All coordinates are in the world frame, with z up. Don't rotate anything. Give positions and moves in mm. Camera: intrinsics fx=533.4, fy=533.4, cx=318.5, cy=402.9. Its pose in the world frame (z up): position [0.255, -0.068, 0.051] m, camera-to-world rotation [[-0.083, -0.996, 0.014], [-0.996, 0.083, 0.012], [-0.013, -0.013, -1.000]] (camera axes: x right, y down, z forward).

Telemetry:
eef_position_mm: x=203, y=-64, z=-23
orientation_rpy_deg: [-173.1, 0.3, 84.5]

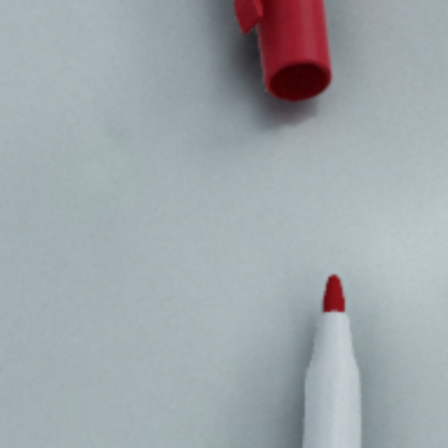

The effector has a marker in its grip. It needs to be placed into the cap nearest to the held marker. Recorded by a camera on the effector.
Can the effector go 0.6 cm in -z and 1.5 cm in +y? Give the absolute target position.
x=203, y=-49, z=-29
